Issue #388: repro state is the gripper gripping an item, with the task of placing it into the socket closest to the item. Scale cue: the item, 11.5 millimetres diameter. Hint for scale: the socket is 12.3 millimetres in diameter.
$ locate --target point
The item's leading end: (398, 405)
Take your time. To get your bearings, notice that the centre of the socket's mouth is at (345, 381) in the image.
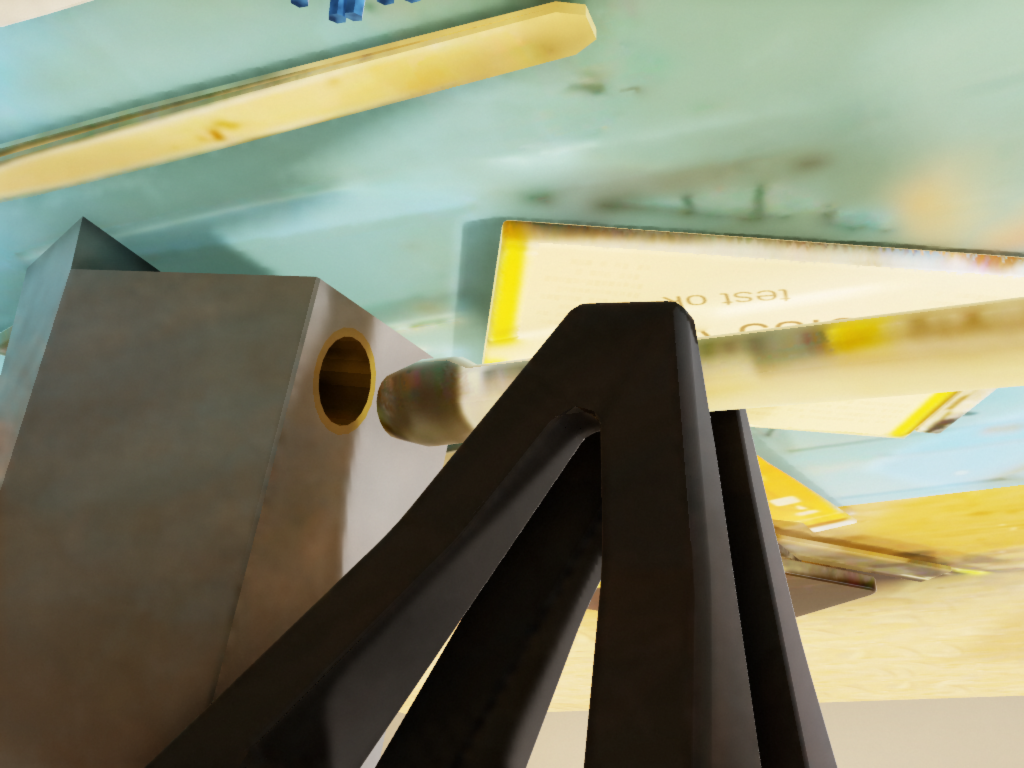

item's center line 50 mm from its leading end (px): (752, 369)

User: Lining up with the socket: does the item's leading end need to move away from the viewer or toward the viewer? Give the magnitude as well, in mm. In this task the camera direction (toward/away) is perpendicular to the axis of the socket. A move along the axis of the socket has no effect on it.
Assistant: 0 mm
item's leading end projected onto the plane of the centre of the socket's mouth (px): (343, 400)

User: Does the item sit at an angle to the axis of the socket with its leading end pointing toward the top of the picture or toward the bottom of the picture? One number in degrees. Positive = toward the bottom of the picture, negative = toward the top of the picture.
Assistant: 9

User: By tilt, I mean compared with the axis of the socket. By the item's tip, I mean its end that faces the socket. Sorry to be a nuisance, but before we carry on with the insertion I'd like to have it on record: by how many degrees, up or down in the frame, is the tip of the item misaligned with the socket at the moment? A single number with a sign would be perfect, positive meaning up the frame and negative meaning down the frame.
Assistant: -9°
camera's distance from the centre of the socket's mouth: 15.0 cm

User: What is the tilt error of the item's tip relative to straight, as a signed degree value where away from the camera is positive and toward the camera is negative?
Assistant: +8°
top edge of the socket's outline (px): (349, 336)
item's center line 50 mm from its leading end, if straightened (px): (772, 440)
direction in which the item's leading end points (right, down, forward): [-0.82, 0.09, 0.56]
